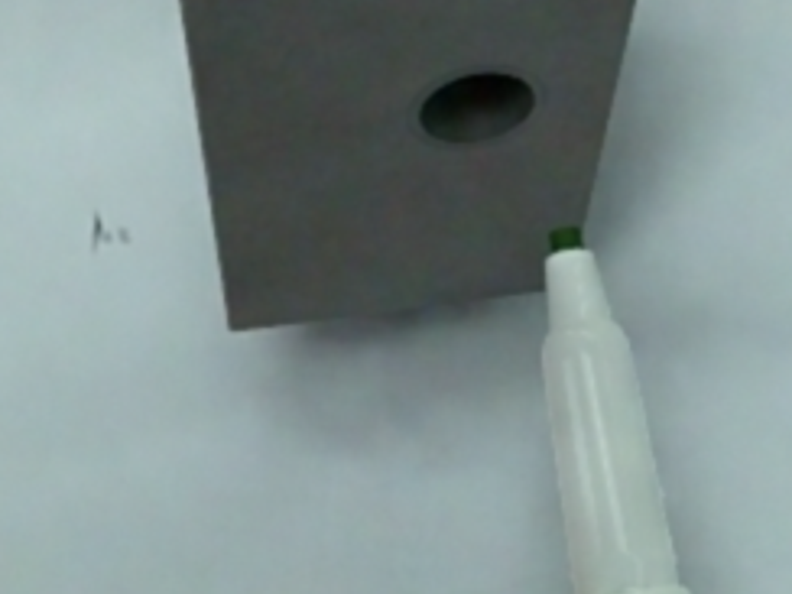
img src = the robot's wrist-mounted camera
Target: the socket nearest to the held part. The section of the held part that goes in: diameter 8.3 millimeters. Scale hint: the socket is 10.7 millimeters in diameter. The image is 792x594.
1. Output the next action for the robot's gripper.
Swing the held part's back end 3.4° right and 7.3° closer to the camera, pivoting on its leading end. Shift the held part 5.1 mm left and 2.2 mm closer to the camera. Then guide it straight in.
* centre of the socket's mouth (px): (477, 108)
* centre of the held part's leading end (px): (564, 233)
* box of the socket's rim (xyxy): [419, 72, 534, 142]
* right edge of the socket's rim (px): (534, 95)
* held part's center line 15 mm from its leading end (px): (592, 394)
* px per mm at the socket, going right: 11.0
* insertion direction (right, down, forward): [-0.19, -0.86, 0.47]
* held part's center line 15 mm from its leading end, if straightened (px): (601, 384)
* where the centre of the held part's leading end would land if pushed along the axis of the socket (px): (534, 109)
